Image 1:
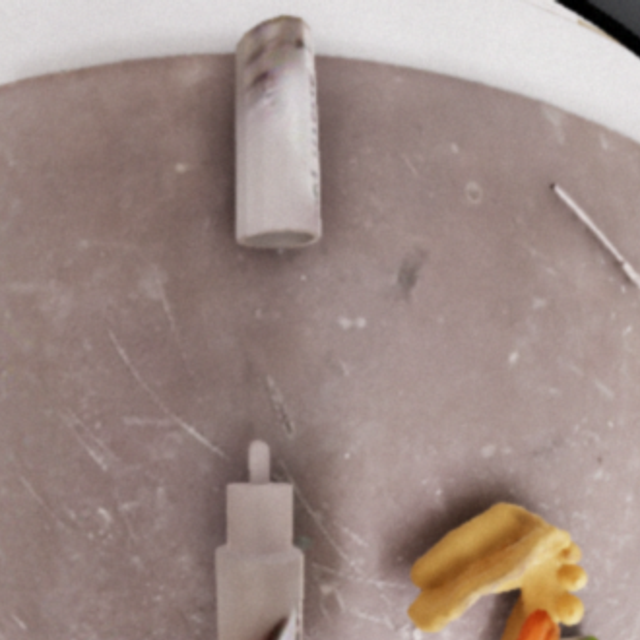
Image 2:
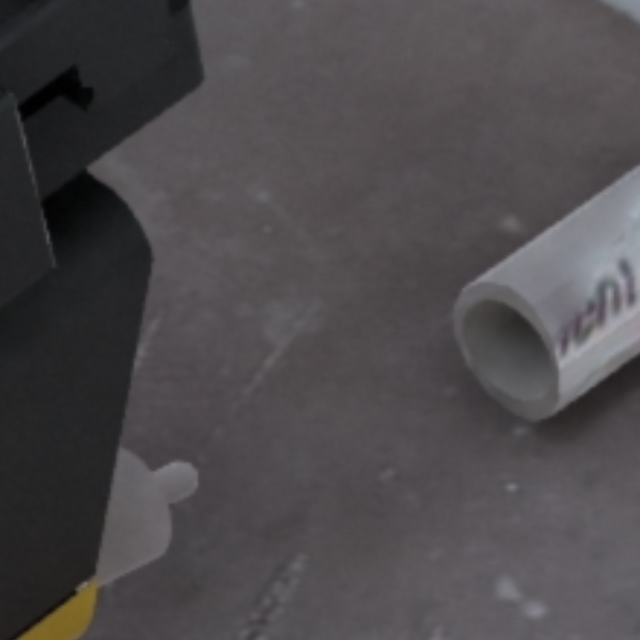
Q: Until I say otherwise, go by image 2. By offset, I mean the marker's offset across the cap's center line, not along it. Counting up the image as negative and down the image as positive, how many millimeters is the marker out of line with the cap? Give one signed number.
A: -7 mm
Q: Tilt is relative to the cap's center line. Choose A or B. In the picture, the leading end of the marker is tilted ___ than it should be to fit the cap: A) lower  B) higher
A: A
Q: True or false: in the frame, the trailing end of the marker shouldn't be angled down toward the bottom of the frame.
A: False
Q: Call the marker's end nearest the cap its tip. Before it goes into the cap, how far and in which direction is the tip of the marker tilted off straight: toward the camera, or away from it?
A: 10° away from the camera
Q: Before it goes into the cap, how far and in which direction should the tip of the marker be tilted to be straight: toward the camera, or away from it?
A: 10° toward the camera
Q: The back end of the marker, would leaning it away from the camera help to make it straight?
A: Yes
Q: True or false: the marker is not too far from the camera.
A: True
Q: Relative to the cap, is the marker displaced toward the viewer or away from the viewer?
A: Toward the viewer
